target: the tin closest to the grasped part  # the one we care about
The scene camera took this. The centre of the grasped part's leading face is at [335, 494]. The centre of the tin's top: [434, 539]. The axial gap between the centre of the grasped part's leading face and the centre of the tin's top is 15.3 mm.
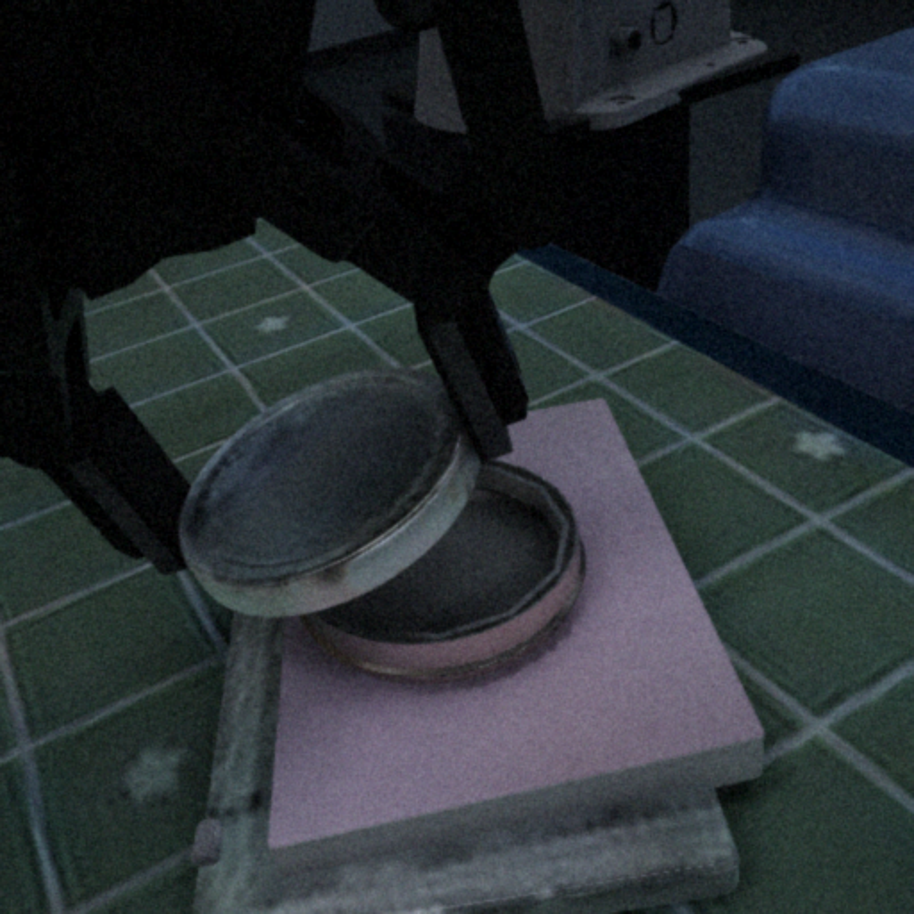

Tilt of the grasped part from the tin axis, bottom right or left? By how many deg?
14 degrees right
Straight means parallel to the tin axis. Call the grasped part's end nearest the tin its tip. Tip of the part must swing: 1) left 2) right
1
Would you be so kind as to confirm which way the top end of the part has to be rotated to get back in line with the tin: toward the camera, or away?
Away
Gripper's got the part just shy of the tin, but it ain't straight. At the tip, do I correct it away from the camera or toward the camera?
Toward
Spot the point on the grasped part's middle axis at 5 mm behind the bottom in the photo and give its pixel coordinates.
[325, 478]
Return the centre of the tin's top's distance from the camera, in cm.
21.8 cm
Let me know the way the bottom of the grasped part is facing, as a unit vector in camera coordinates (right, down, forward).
[0.35, 0.72, 0.59]
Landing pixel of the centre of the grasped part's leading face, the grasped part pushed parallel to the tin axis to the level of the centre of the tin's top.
[349, 548]
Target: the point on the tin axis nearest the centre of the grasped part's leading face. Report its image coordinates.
[424, 484]
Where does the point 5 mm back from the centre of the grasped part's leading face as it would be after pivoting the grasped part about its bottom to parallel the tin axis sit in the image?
[331, 476]
